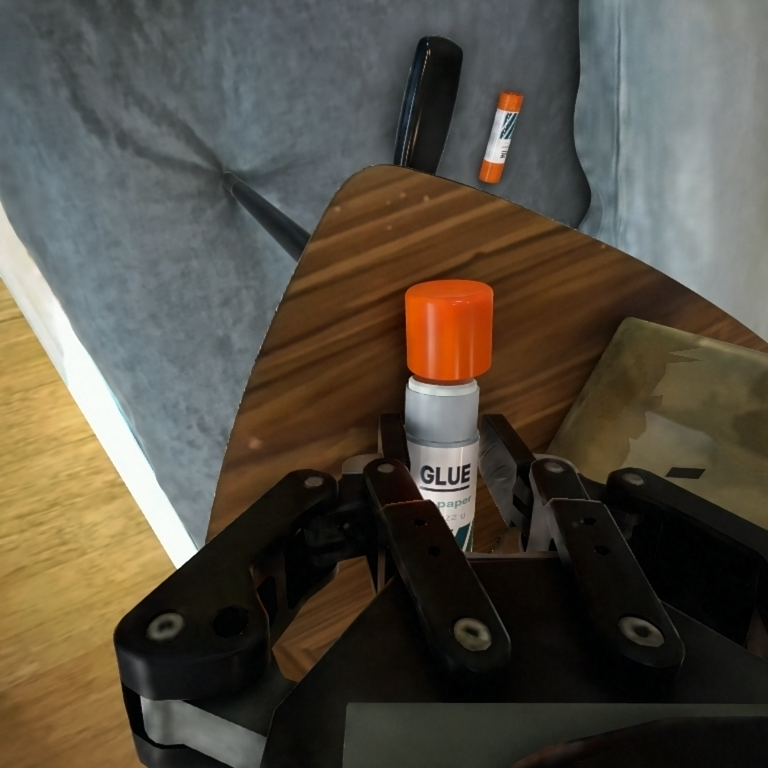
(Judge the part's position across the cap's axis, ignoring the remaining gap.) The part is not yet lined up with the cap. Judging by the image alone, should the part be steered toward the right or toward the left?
Toward the right
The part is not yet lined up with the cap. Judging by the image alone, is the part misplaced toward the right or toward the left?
Toward the left
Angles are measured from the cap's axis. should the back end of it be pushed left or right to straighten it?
right
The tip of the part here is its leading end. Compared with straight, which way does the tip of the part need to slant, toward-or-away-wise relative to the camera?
Toward the camera
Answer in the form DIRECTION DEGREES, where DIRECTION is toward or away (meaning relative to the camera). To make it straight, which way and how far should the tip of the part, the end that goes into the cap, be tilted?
toward 9.4
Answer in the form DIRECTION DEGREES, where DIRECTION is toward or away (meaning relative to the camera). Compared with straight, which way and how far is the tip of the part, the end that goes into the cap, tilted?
away 9.4
